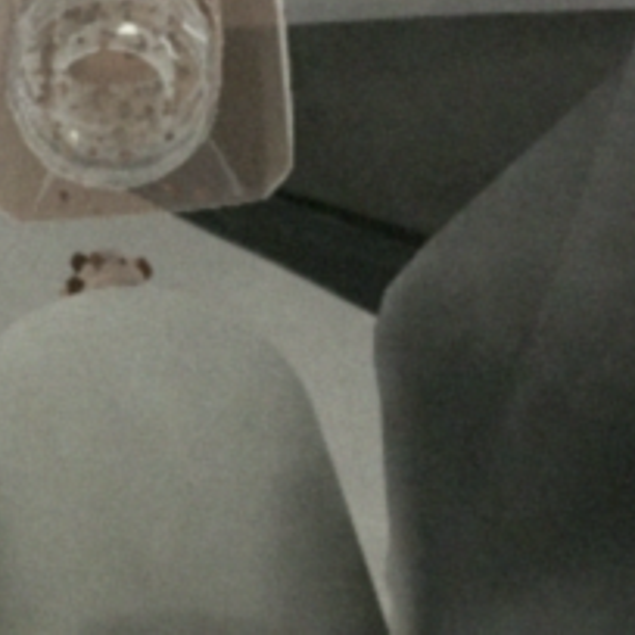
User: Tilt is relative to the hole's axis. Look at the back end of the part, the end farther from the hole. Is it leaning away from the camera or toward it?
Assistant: Toward it
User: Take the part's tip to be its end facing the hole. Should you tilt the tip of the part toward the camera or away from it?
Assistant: toward
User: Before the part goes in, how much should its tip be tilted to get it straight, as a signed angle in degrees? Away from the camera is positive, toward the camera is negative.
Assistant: -11°
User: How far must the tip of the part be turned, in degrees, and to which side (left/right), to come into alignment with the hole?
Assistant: 3 degrees, right
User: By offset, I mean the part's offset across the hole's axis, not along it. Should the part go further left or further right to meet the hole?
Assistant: left
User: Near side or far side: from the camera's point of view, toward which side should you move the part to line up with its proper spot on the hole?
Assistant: Near side
